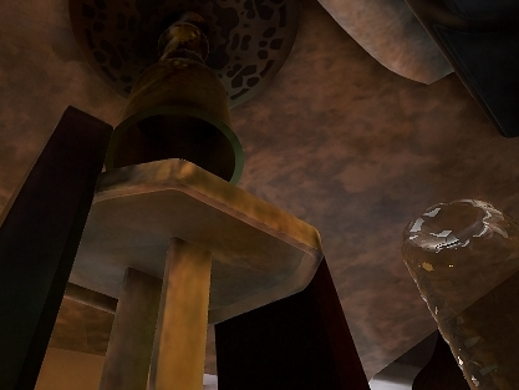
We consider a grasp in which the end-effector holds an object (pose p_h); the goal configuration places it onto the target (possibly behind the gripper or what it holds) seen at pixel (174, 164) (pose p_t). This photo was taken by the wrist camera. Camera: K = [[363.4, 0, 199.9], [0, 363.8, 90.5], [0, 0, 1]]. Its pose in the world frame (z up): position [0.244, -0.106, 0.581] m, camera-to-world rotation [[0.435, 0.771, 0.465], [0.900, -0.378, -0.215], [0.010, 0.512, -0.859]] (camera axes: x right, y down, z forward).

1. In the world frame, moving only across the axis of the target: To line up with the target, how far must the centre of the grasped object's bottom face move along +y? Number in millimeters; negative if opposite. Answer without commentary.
-2.2

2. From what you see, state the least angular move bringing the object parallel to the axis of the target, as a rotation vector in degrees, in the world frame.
[-9, -6, 0]

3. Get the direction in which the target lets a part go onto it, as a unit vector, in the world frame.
[0.00, 0.00, -1.00]

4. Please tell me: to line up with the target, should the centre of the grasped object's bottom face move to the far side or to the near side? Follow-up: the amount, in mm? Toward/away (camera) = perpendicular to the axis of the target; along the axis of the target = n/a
4.3 mm to the far side

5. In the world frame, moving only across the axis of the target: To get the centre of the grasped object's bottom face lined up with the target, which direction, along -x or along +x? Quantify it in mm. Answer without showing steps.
3.7 mm +x

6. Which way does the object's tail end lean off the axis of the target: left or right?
left

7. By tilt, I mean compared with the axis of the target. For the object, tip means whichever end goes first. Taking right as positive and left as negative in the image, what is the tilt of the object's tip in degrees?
4.4°

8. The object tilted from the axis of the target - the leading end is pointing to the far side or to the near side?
near side

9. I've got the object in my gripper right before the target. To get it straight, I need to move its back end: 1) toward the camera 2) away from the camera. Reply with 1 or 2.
1
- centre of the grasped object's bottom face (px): (167, 251)
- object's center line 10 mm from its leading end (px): (156, 327)
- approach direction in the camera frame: [-0.01, -0.51, 0.86]
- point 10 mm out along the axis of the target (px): (171, 200)
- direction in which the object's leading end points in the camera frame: [0.08, -0.64, 0.76]

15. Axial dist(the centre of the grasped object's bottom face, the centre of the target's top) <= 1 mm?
no
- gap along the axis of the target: 23.7 mm
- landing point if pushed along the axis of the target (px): (175, 148)
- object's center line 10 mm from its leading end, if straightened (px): (162, 322)
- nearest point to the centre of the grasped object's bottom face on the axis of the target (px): (166, 269)
